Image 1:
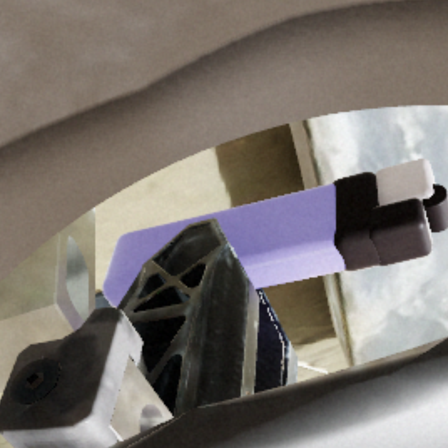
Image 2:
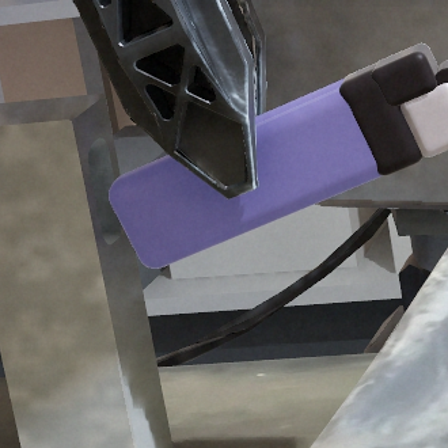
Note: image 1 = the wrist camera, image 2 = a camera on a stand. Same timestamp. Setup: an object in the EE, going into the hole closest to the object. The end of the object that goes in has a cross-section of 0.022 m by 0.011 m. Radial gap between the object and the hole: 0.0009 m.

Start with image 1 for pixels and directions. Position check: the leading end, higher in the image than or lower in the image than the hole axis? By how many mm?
1.8 mm lower

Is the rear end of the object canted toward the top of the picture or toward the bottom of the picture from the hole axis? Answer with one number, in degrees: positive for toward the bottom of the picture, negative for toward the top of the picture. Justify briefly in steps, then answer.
Leading end at (114, 273)
50 mm back along its center line: (304, 233)
If it were straight, that would be at (302, 208)
The difference has a component of 22.4 px toward the bottom of the picture
At about 4.22 px/mm, that's 22.4 / 4.22 = 5.3 mm
Its rear end leans asin(5.3 / 50) = 6° that way, so its leading end points toward the top of the picture
=> 6

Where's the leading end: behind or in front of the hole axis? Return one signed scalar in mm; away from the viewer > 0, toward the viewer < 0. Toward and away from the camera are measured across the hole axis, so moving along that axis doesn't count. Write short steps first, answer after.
Image 1: leading end at (114, 273), hole at (77, 277)
Image 2: leading end at (127, 227), hole at (105, 191)
Let g be the gap along the axis, d the offset away from image 1's camera, and s the offset downward in image 1
s ≈ 1.8 mm
In image 1 it looks 9.0 mm out along the axis: 0.96 g + 0.28 d = 9.0
In image 2 it looks 8.4 mm across the axis (down is positive): 0.93 d - 0.37 s = 8.4
Solving: g = 6.5 mm, d = 9.7 mm
=> 9.7

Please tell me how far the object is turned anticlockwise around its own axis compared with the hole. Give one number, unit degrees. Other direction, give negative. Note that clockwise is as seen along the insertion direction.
1

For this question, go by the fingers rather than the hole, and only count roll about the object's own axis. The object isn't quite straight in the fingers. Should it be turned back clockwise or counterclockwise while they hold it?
It should be turned back clockwise, 2 degrees.

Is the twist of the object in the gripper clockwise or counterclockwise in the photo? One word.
counterclockwise

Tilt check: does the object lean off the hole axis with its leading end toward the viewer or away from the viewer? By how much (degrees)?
16° away

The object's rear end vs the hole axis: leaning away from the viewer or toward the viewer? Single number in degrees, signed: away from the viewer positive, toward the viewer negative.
-16
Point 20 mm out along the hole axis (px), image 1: (155, 252)
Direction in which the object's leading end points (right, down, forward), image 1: [-0.87, 0.25, 0.41]
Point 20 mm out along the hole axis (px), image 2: (189, 184)
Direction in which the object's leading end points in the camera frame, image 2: [-0.89, 0.36, 0.28]
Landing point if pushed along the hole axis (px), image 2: (99, 229)
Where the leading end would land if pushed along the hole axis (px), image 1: (90, 281)
